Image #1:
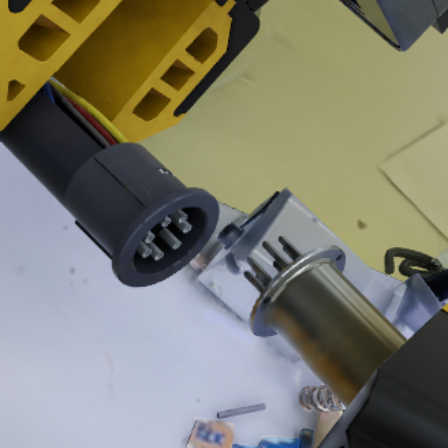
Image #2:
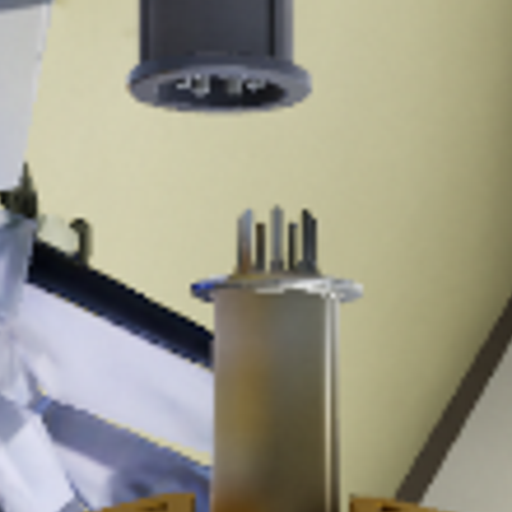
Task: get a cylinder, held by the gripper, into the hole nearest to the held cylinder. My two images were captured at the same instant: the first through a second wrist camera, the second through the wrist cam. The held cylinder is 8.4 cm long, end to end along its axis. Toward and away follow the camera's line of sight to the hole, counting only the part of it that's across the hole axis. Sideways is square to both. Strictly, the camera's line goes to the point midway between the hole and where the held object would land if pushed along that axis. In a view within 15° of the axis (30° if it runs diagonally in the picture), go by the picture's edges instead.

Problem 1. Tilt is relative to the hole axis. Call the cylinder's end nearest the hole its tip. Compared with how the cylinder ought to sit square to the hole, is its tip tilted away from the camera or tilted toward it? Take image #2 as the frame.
Away from the camera
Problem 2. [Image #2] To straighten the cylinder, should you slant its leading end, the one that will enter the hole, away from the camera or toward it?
toward
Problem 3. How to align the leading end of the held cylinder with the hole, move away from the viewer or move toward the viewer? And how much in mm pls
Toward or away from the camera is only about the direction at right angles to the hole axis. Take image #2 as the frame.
Toward, 9.6 mm
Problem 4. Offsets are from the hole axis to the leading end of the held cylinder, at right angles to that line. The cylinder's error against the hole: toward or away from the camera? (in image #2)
Away
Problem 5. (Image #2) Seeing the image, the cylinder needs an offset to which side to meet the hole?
The left
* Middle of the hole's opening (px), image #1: (171, 241)
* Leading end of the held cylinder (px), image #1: (264, 255)
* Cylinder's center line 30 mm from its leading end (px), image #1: (344, 339)
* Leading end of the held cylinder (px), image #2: (277, 214)
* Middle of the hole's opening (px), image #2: (219, 93)
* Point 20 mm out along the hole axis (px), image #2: (219, 215)
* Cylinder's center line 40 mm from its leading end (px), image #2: (275, 453)
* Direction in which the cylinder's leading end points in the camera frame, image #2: [0.00, -0.98, 0.18]
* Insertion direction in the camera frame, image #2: [0.00, -0.99, 0.10]
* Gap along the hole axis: 18.5 mm
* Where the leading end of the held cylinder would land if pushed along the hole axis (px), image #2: (276, 107)
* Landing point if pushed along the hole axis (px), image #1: (215, 209)
